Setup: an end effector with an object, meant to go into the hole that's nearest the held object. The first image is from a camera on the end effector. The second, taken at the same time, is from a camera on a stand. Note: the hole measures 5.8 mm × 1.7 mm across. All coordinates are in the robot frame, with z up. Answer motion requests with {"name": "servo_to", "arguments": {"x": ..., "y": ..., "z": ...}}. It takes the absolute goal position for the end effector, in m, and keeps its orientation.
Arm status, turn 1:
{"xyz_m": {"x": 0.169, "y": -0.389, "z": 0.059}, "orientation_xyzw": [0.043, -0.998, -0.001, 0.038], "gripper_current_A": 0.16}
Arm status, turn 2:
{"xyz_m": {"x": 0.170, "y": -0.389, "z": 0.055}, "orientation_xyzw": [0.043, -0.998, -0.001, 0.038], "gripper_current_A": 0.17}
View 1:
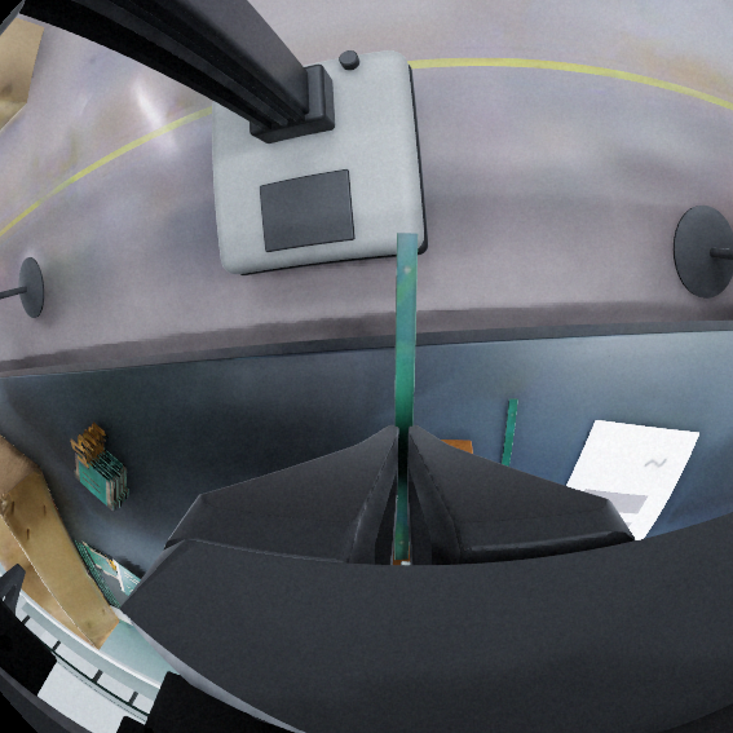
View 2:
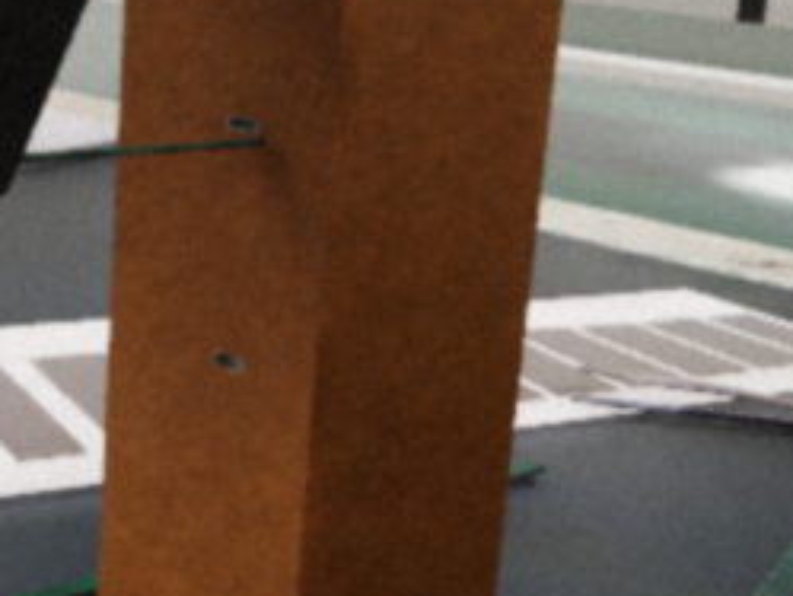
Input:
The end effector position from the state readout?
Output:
{"x": 0.170, "y": -0.389, "z": 0.055}
